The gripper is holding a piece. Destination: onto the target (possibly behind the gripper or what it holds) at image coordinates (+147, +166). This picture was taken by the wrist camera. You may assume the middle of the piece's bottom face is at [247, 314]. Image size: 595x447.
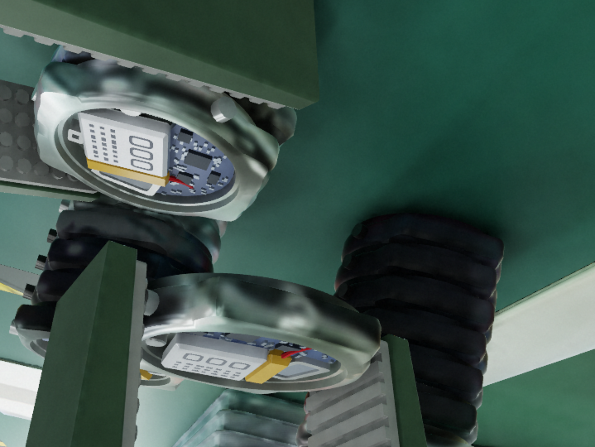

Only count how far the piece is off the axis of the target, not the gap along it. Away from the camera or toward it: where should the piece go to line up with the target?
Away from it
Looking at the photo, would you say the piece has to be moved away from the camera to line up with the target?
Yes
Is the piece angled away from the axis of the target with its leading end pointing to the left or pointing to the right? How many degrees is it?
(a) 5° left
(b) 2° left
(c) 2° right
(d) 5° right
a
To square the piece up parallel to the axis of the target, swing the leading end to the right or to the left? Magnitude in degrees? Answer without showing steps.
5° right
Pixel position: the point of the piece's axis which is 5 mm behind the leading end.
[244, 340]
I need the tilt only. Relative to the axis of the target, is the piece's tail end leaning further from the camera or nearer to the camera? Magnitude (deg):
1° nearer
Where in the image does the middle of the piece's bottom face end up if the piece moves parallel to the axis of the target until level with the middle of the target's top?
[275, 187]
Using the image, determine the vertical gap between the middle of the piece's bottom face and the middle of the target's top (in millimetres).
26.6
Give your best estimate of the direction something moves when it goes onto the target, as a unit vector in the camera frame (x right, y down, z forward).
[0.22, -0.93, 0.31]
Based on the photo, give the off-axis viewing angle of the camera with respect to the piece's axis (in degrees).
72
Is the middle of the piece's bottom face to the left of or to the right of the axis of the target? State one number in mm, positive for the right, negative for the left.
25.4
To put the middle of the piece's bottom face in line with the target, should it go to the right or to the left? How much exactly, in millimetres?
25.4 mm left
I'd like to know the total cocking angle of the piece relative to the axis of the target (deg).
6
